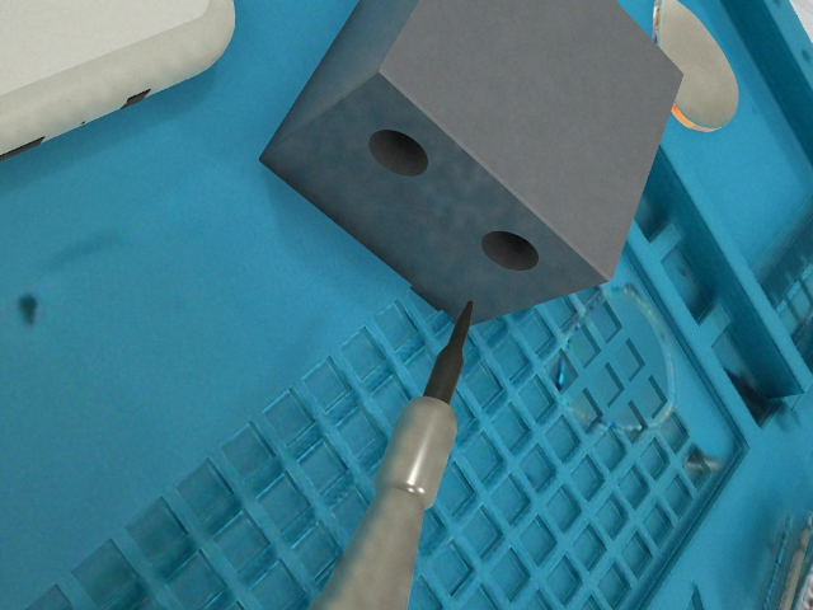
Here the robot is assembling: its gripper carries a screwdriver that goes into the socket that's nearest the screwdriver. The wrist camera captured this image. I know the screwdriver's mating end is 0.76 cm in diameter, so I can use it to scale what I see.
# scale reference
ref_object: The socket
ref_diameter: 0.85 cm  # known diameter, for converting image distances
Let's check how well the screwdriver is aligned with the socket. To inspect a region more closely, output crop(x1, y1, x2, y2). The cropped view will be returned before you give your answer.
crop(300, 190, 620, 510)
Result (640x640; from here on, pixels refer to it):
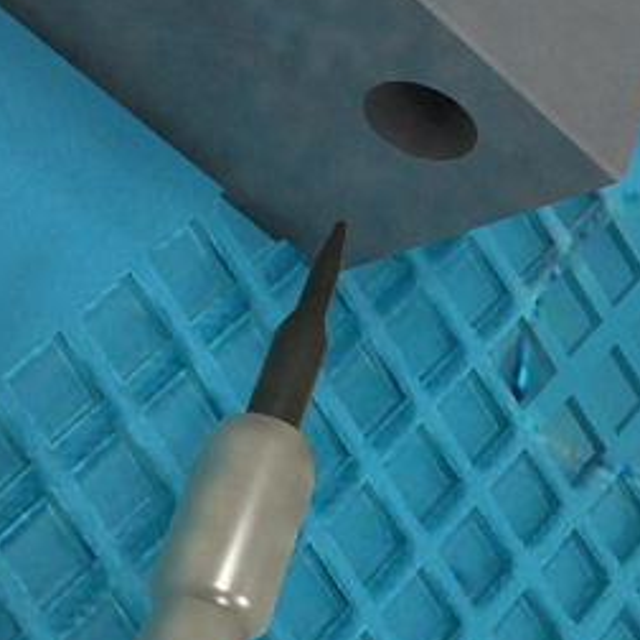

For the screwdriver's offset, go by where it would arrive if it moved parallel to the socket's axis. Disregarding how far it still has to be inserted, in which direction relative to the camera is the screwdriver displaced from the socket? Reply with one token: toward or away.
away

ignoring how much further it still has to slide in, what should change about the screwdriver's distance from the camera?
make it closer

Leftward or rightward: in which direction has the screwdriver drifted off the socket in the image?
Leftward

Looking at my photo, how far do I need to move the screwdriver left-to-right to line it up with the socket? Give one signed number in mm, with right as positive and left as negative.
+2 mm

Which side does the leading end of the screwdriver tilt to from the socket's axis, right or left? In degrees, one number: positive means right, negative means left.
-3

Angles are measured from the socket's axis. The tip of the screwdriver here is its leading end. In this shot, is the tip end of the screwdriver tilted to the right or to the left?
It's tilted to the left.

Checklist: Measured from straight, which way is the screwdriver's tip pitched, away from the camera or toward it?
The tip is pitched 5° away from the camera.

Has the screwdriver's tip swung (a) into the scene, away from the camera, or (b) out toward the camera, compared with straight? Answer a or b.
a

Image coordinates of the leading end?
[341, 224]

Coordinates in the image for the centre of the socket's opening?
[419, 121]

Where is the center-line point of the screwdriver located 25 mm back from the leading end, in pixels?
[232, 535]

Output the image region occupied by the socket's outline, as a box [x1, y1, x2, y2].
[362, 81, 477, 160]

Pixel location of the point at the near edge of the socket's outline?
[434, 88]

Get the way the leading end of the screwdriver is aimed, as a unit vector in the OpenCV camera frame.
[0.31, -0.76, 0.57]

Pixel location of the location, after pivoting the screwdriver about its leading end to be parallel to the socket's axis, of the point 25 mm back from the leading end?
[203, 539]

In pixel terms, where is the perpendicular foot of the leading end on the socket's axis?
[376, 221]

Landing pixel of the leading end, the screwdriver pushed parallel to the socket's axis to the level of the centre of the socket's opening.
[384, 125]

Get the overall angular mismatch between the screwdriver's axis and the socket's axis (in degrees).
6°
